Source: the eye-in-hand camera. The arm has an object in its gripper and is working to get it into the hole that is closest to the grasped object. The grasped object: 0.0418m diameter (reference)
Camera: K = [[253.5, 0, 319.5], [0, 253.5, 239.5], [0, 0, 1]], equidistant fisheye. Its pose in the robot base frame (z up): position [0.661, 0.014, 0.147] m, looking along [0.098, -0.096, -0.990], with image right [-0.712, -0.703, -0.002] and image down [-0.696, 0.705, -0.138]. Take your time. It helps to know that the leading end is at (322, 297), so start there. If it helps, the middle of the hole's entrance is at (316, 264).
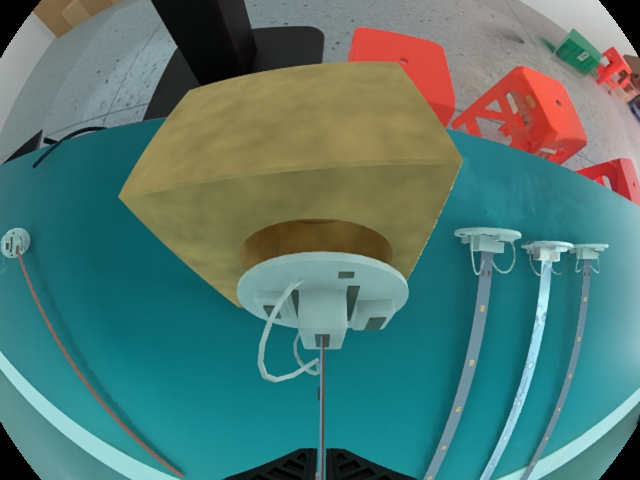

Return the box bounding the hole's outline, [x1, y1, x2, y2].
[239, 218, 392, 290]
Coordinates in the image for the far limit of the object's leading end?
(322, 323)
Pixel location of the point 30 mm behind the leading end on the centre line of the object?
(321, 421)
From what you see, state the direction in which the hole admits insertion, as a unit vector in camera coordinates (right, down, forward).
[-0.01, -0.85, 0.52]
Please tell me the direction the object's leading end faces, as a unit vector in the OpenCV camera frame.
[0.01, -0.80, 0.60]
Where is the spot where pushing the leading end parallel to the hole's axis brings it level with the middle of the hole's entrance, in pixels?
(321, 257)
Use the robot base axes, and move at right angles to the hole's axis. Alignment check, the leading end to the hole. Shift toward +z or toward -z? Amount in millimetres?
-z, 3.8 mm
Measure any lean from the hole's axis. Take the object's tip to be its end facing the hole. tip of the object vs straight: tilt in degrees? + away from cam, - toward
+5.4°
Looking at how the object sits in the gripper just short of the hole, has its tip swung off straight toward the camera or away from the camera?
Its tip has swung 5.4° away from the camera.
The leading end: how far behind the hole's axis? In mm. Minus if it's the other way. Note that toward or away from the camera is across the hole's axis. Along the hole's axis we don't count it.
-4.2
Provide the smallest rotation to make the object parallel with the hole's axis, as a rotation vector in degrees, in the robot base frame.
[-3, -4, 1]
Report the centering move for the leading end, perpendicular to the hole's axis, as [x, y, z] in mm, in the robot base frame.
[0.0, 2.3, -3.8]
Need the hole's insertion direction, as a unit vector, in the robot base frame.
[0.65, -0.64, -0.40]
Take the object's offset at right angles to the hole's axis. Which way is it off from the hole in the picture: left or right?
Right
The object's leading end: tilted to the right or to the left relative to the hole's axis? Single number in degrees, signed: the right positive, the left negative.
1.2
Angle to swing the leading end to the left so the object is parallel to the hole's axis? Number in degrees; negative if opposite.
1.2
